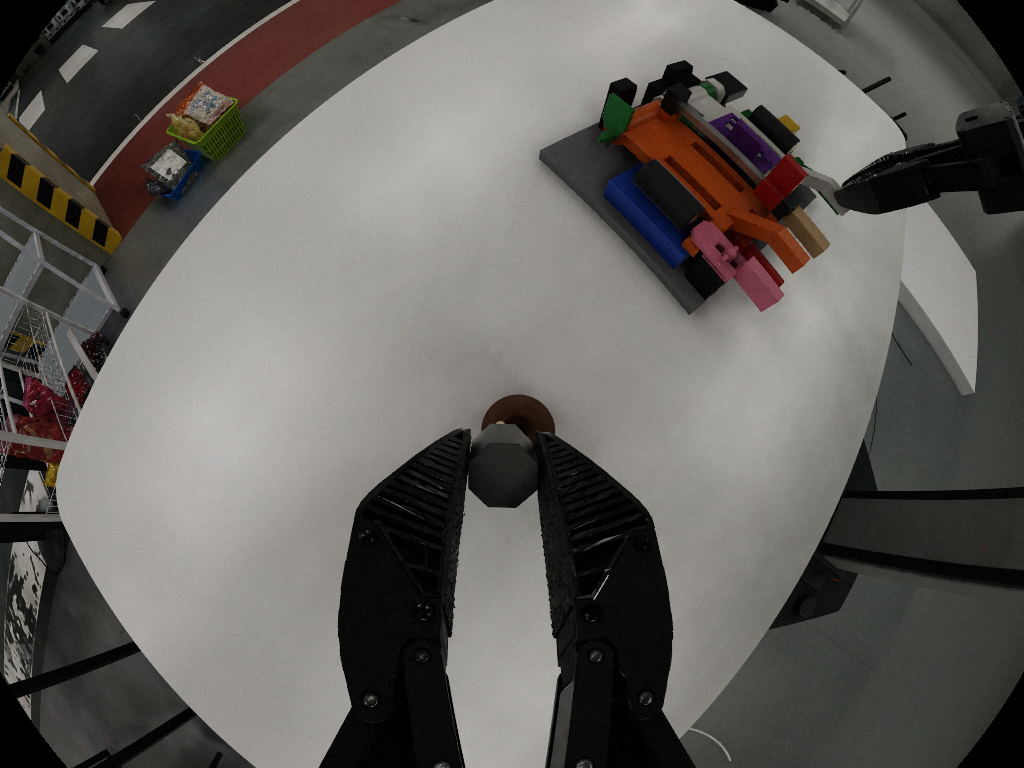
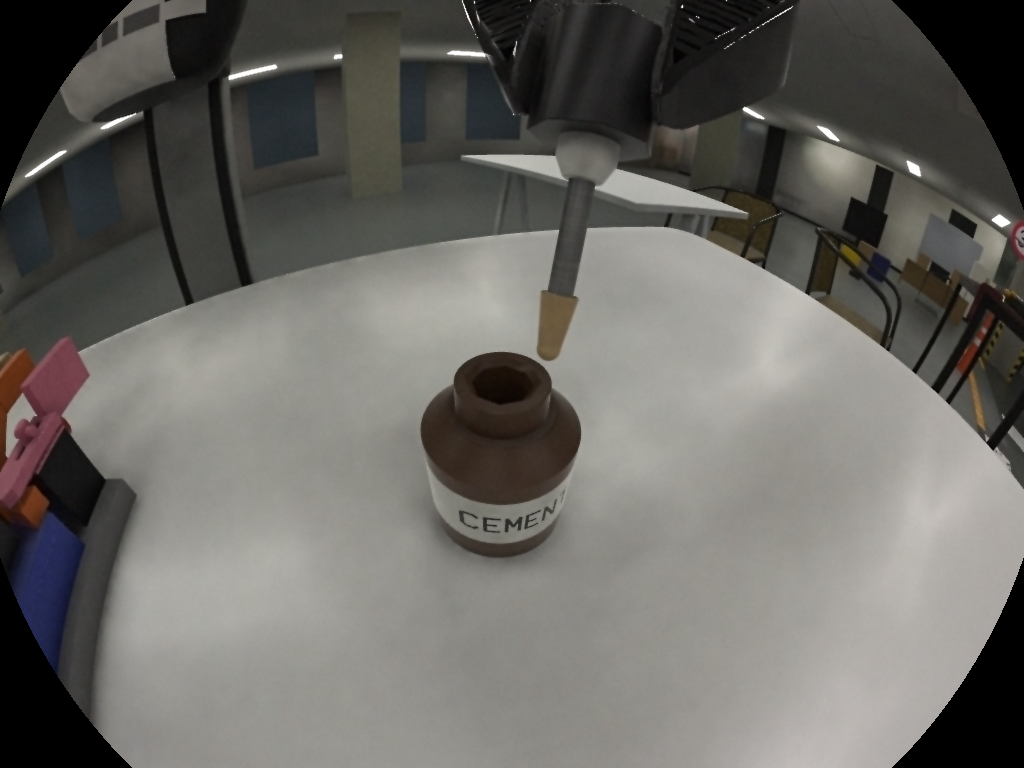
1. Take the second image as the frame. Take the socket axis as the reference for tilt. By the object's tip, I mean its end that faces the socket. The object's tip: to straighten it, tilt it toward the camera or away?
Away, by 18°.
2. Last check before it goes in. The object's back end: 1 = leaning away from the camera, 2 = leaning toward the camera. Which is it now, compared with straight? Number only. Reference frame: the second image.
1
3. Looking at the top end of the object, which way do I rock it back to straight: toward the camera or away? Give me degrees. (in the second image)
Toward the camera, 18°
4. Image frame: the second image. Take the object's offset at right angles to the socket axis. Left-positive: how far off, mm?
-8.8 mm
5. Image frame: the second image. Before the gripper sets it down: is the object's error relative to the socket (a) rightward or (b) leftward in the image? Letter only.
a
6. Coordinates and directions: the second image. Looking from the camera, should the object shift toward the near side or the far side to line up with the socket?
Far side
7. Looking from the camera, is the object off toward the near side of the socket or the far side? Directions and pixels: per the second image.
Near side
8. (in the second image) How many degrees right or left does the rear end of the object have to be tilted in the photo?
6° left.
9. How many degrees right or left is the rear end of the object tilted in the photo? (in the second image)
6° right.
